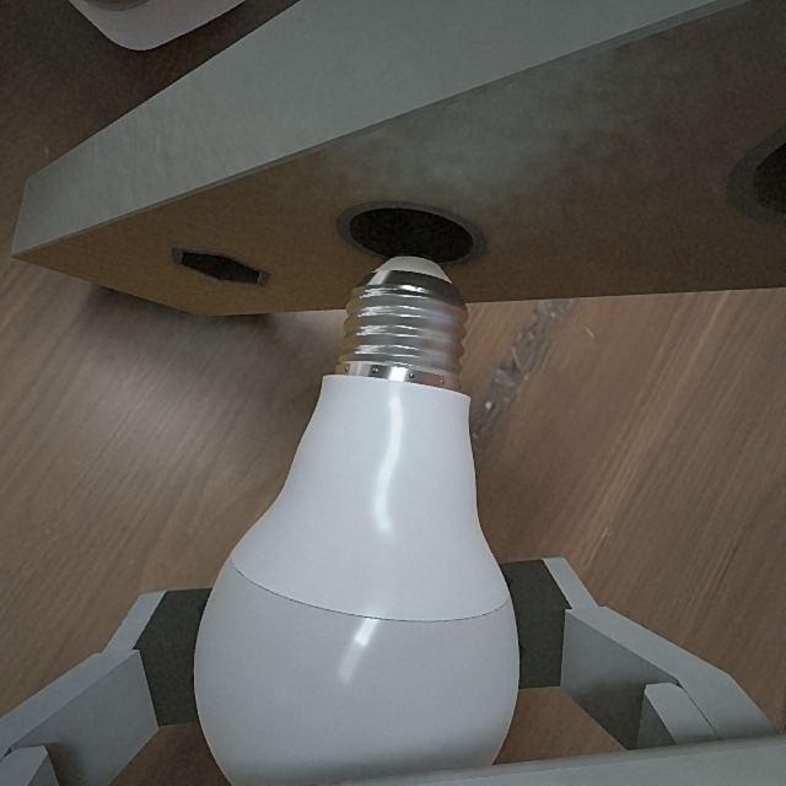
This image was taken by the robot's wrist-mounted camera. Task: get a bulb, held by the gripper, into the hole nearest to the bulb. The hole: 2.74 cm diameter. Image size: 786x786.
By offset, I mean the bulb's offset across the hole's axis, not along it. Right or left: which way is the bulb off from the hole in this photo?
It's off to the right.

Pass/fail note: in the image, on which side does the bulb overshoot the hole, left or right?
Right

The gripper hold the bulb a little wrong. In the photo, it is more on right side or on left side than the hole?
Right side

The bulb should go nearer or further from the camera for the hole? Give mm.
Further, 4.0 mm.
